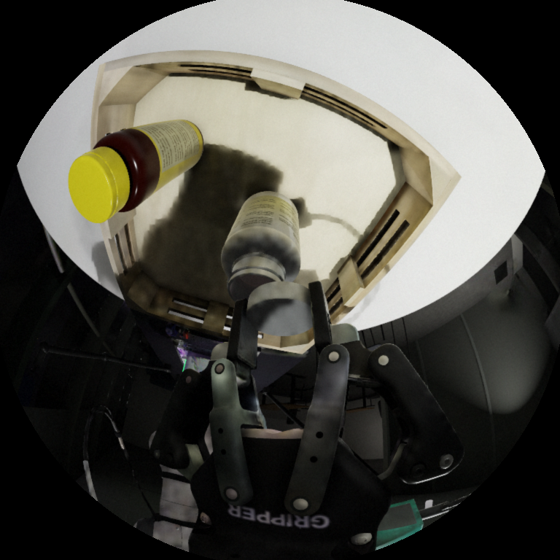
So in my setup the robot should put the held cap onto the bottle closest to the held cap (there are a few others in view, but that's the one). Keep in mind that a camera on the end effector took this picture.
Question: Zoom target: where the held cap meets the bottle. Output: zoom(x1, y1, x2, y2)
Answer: zoom(210, 220, 390, 400)
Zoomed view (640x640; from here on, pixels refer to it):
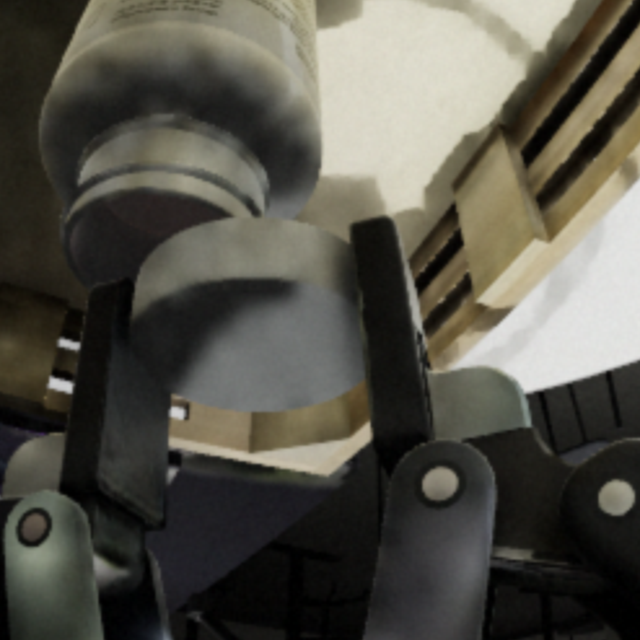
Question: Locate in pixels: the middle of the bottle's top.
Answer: (159, 260)
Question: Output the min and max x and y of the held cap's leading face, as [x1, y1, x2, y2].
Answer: [136, 216, 378, 362]
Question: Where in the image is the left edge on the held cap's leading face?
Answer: (135, 288)
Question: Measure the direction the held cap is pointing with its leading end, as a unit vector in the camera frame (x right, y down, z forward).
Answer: [0.03, -0.72, 0.69]
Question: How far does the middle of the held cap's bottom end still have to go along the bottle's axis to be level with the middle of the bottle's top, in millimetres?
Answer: 6.1 mm
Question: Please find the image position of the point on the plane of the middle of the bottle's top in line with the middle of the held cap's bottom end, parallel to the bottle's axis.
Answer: (258, 271)
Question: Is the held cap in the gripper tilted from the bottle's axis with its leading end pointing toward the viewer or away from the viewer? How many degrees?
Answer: Toward, 1 deg
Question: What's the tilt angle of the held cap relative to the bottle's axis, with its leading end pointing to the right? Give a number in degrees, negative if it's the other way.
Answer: -1
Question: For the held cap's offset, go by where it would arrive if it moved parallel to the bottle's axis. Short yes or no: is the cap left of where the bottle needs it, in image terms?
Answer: No
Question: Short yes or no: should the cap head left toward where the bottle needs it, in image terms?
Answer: Yes
